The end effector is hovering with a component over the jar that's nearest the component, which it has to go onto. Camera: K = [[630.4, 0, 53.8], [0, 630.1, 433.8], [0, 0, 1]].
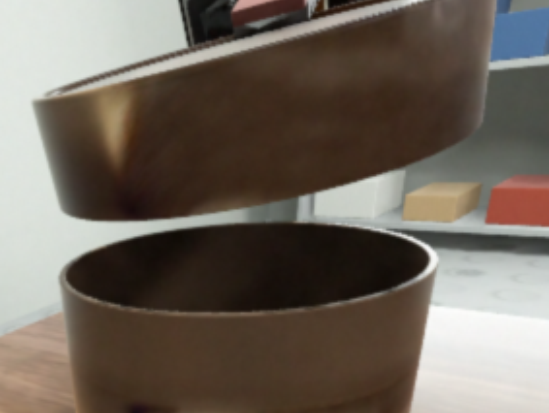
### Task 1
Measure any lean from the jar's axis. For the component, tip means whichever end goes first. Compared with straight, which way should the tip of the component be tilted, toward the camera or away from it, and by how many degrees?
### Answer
Toward the camera, 4°
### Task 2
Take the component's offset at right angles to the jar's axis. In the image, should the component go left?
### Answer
Yes
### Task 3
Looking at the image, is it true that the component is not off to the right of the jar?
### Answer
No
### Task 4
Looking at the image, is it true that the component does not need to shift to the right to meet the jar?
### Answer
Yes
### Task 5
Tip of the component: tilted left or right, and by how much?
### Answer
Right by 7°
